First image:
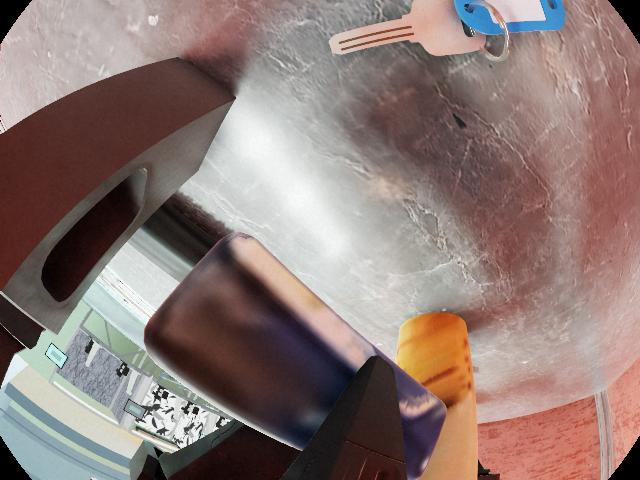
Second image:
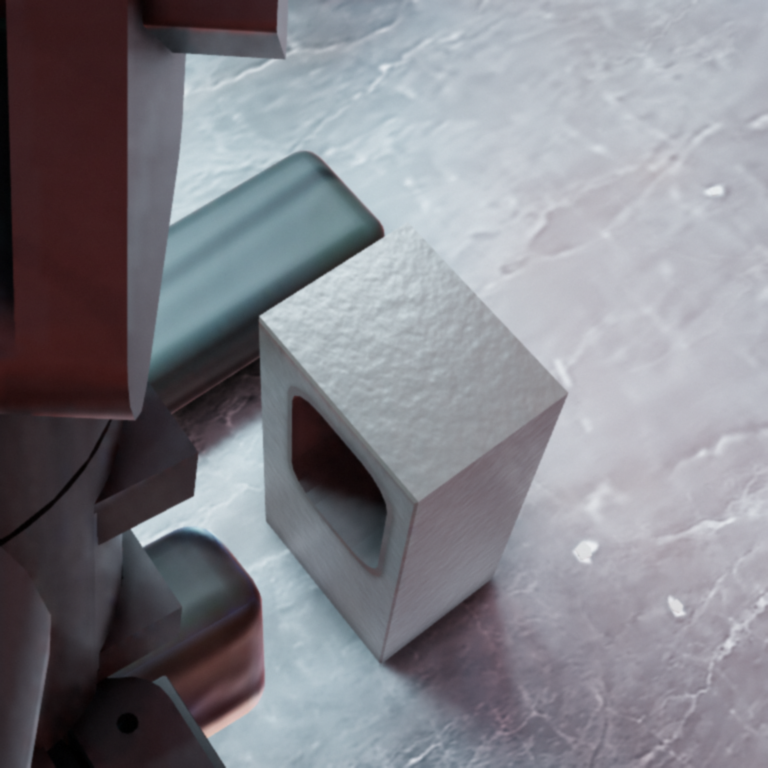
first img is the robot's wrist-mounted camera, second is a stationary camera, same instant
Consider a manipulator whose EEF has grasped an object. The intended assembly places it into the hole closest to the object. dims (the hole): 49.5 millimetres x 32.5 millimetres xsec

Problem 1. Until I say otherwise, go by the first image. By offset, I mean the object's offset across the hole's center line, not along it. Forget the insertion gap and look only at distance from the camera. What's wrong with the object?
Too close to the camera.

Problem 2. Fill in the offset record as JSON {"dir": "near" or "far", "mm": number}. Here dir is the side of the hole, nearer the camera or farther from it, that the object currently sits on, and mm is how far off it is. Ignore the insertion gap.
{"dir": "near", "mm": 7.8}

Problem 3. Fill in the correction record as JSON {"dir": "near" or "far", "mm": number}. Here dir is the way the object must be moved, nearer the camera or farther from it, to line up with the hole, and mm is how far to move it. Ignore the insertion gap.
{"dir": "far", "mm": 7.8}

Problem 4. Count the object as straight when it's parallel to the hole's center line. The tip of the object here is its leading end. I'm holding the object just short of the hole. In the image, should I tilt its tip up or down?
Down

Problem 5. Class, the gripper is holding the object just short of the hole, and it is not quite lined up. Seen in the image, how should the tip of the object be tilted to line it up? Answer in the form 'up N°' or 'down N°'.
down 9°

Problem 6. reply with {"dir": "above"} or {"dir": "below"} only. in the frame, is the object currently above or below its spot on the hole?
{"dir": "above"}
